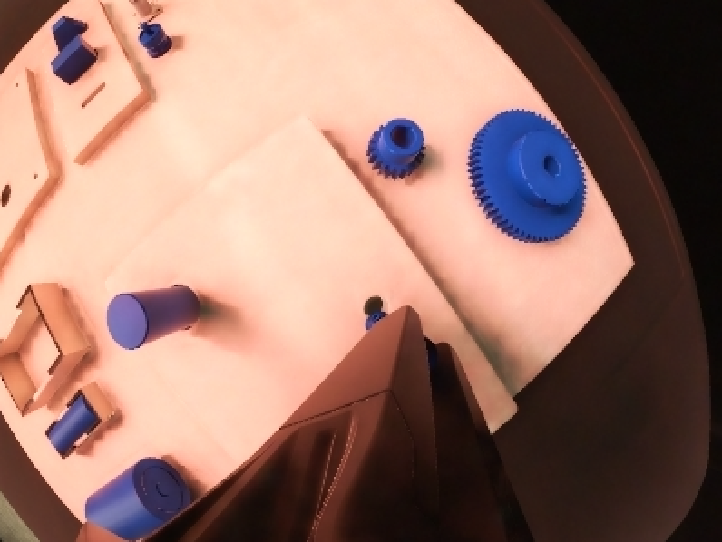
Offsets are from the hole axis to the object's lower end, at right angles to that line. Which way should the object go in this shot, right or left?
It should go right.
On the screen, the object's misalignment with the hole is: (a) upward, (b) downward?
(b) downward
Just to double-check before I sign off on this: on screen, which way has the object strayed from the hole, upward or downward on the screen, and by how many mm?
Downward, 2 mm
